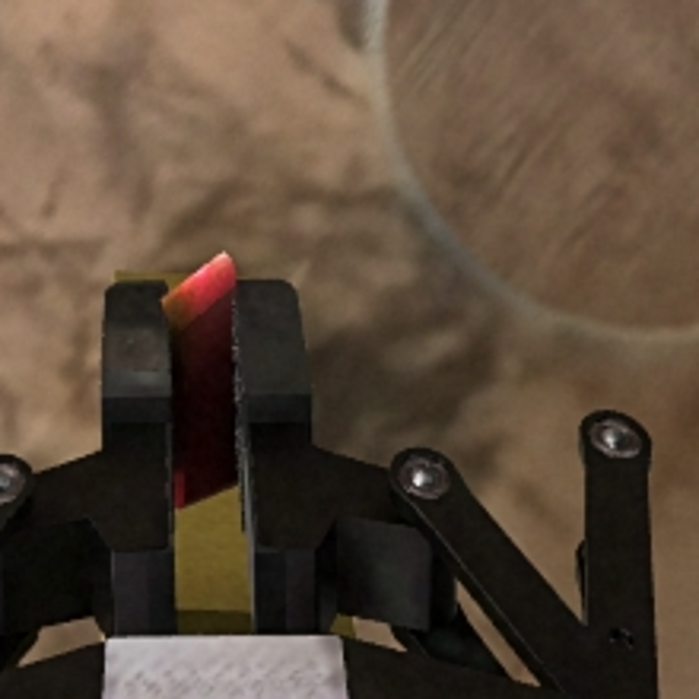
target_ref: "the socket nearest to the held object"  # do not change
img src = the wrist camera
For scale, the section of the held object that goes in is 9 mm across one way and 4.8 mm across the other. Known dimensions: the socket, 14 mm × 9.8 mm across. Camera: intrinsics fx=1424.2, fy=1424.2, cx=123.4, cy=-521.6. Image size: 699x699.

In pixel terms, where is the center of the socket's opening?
(221, 637)

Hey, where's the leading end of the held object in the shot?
(202, 493)

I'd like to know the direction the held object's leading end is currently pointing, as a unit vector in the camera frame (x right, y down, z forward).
[0.03, 1.00, 0.01]

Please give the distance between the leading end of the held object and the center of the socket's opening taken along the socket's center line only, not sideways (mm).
15.9 mm

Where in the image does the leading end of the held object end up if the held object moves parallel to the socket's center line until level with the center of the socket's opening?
(196, 637)

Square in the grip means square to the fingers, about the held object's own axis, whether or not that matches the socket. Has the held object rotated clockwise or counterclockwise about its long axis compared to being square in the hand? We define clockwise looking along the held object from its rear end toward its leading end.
counterclockwise

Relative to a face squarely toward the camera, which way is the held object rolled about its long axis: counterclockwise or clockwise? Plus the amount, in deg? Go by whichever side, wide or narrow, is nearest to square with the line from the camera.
counterclockwise, 28°

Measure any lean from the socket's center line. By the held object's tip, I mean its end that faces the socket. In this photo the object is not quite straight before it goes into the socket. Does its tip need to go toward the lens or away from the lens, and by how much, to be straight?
Toward the lens, 8°

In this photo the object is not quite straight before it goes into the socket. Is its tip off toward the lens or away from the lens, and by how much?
Away from the lens, 8°

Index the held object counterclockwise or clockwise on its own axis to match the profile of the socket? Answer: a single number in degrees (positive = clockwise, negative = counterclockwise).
25

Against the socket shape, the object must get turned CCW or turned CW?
CW
